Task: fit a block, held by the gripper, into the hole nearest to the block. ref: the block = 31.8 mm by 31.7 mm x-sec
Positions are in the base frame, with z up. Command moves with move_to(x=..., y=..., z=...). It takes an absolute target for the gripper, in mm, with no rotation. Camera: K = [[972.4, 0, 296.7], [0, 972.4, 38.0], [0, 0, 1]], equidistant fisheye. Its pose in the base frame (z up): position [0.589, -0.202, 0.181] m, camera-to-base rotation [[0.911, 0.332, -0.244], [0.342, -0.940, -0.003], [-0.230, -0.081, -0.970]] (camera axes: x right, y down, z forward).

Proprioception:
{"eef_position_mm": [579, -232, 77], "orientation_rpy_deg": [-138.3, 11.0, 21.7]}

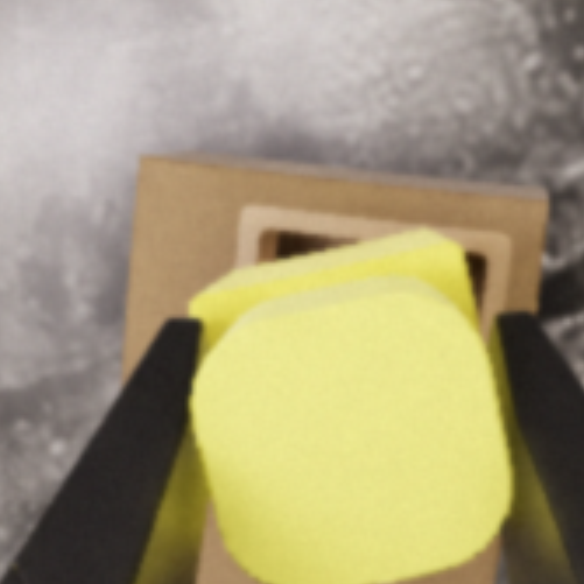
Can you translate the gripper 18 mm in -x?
move_to(x=561, y=-232, z=77)
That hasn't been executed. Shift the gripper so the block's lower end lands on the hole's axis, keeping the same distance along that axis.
move_to(x=580, y=-234, z=77)
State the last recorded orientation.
[-138.3, 11.0, 21.7]
